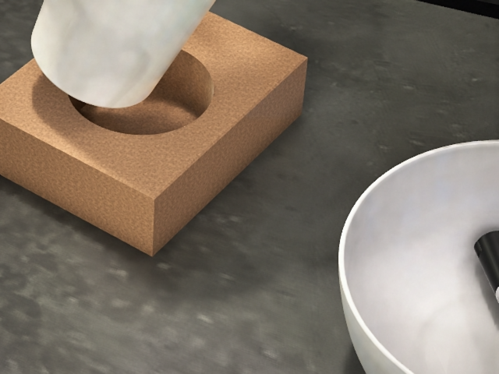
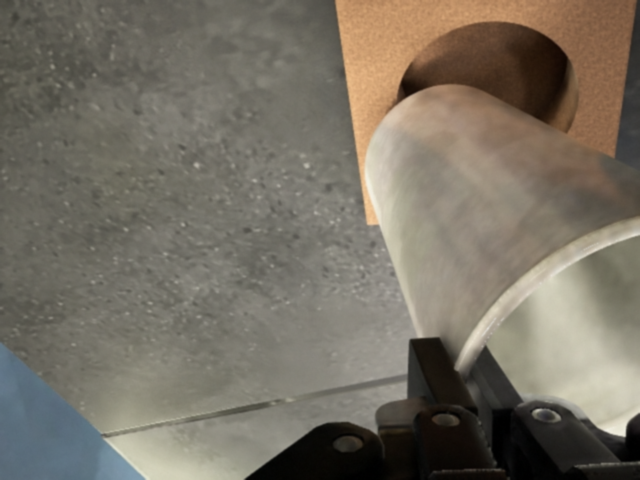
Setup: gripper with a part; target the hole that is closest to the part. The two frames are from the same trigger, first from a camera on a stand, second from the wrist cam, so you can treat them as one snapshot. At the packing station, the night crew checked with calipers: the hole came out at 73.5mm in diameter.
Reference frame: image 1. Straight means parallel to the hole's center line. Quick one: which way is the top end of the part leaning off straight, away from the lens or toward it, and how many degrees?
Toward the lens, 3°

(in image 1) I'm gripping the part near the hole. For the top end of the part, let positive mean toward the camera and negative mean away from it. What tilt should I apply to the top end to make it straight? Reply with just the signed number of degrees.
-3

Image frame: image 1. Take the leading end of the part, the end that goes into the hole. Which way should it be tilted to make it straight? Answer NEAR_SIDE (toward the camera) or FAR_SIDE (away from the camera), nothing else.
NEAR_SIDE

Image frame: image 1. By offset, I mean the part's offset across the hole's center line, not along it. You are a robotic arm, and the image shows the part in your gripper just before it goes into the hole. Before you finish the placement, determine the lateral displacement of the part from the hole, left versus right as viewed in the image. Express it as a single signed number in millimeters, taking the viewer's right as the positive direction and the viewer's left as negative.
-24 mm

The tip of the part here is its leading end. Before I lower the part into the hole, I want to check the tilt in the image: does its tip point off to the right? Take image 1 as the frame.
No

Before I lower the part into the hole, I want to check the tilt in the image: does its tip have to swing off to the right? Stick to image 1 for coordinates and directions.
Yes
